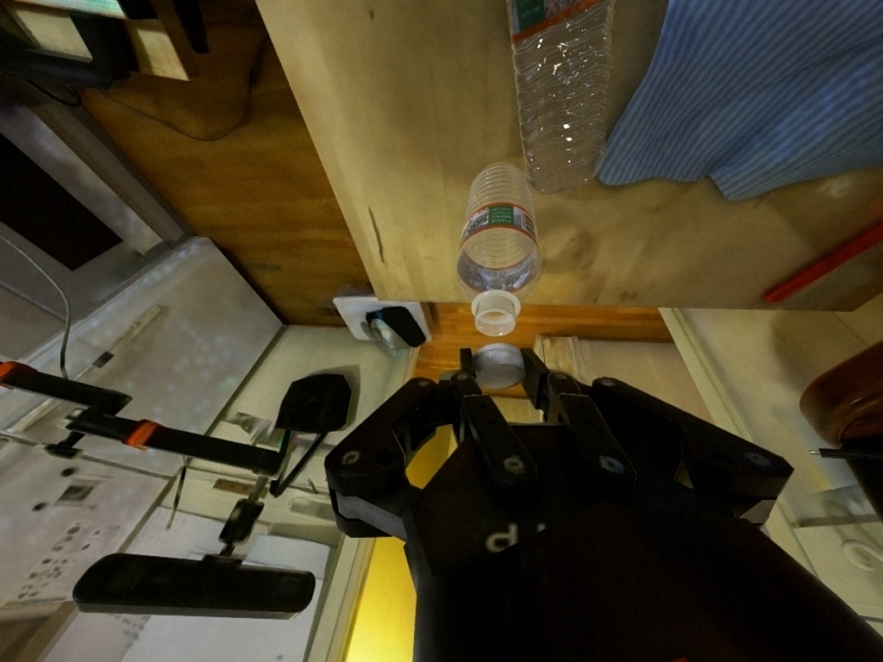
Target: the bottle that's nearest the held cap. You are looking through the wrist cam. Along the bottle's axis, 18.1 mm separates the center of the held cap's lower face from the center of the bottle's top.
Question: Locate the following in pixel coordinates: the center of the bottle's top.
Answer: [495, 324]
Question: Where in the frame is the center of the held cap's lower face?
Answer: [496, 357]
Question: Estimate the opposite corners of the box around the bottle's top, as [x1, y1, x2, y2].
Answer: [475, 310, 515, 336]
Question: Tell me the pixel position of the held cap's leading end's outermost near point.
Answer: [497, 342]
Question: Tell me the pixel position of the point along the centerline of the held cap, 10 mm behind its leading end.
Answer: [498, 371]
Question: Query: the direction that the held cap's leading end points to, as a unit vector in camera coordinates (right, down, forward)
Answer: [0.00, -0.75, 0.66]
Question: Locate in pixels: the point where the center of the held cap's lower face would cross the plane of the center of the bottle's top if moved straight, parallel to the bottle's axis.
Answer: [497, 335]
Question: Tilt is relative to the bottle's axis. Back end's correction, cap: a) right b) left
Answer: b
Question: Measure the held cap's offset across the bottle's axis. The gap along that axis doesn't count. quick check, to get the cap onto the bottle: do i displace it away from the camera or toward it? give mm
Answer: toward the camera, 11.2 mm
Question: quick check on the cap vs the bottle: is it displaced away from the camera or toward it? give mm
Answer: away from the camera, 11.2 mm
